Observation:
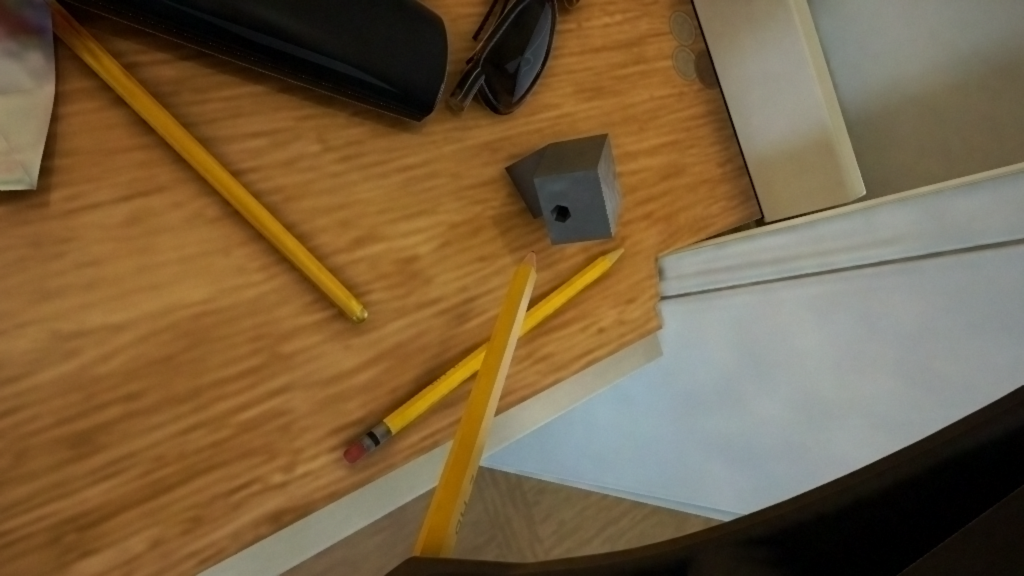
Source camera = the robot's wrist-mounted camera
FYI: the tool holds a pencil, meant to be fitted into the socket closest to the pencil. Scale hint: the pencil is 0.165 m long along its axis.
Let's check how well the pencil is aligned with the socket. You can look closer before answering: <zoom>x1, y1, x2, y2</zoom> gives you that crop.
<zoom>480, 140, 650, 310</zoom>
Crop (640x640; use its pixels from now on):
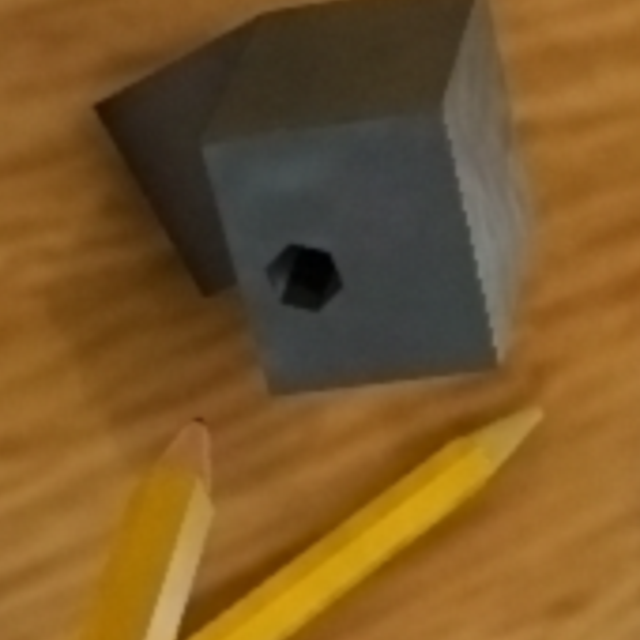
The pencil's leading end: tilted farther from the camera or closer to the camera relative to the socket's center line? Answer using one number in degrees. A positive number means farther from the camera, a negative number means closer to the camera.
2
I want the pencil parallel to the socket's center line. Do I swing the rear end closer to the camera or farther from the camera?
Farther
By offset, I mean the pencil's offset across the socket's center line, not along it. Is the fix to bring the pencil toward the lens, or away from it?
Away from the lens, 2.7 mm.
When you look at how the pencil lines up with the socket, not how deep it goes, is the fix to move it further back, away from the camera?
Yes
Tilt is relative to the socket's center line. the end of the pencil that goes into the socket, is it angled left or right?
left
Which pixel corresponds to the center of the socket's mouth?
(303, 278)
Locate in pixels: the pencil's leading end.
(199, 421)
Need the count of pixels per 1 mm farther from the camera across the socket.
8.2
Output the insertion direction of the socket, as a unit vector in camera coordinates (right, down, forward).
[0.24, -0.56, 0.79]
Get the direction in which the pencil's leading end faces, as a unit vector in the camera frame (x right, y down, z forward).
[0.19, -0.54, 0.82]
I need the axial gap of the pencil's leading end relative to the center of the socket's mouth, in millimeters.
37.0
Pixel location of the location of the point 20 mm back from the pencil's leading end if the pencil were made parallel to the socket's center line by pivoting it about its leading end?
(151, 538)
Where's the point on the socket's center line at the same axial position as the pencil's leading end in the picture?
(234, 460)
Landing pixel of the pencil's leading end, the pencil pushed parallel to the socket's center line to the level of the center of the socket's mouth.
(272, 242)
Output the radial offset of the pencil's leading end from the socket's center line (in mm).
5.2
